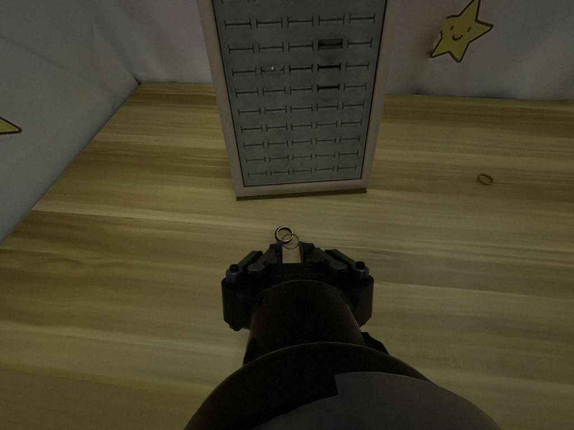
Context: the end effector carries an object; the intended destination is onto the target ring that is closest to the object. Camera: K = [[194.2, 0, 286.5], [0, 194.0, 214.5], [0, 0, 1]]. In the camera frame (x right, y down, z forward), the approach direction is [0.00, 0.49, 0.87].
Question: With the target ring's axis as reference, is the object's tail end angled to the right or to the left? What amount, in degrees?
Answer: Hard to tell from this view: probably between 8° left and 27° right. A closer look or another angle would help.
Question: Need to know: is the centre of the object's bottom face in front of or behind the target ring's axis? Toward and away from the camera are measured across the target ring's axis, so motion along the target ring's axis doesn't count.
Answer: in front
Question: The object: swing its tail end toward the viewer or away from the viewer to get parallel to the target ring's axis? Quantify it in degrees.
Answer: Hard to tell from this view: probably between 31° toward and 4° away. I'd look again from closer, or from another side.
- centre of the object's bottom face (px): (290, 241)
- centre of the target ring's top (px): (284, 233)
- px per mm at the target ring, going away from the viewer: 0.7
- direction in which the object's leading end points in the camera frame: [-0.01, 0.54, 0.84]
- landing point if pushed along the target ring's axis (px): (290, 243)
